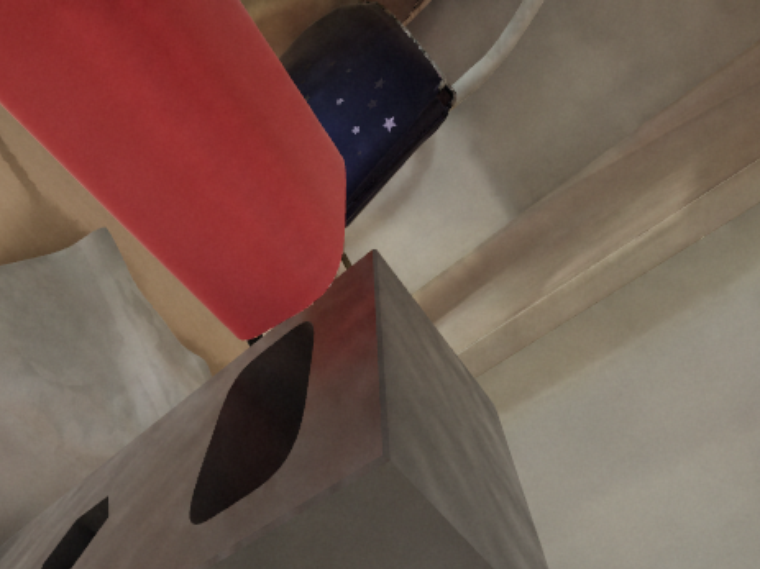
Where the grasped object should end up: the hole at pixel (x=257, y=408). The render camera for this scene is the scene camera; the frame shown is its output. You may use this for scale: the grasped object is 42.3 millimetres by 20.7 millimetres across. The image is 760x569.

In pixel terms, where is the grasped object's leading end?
(292, 239)
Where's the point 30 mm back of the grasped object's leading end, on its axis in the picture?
(144, 55)
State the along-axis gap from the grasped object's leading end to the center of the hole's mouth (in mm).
11.7 mm
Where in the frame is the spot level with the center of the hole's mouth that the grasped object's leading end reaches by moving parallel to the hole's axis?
(339, 294)
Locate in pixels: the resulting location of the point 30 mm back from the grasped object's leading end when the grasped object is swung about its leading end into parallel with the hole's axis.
(142, 59)
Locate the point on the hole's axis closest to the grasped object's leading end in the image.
(199, 354)
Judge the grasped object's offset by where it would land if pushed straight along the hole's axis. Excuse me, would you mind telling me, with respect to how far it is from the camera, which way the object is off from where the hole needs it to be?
Too far from the camera
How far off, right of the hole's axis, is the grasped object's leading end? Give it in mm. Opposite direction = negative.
21.9
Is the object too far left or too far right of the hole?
right
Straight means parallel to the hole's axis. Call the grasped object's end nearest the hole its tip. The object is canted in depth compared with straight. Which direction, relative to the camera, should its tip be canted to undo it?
Toward the camera
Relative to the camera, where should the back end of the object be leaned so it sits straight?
Away from the camera
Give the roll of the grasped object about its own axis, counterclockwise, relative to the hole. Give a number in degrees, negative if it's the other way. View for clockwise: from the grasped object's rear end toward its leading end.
-7
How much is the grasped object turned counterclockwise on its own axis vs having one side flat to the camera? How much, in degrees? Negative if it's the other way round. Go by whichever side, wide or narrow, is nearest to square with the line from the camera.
-23
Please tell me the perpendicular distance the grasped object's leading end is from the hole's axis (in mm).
25.5 mm
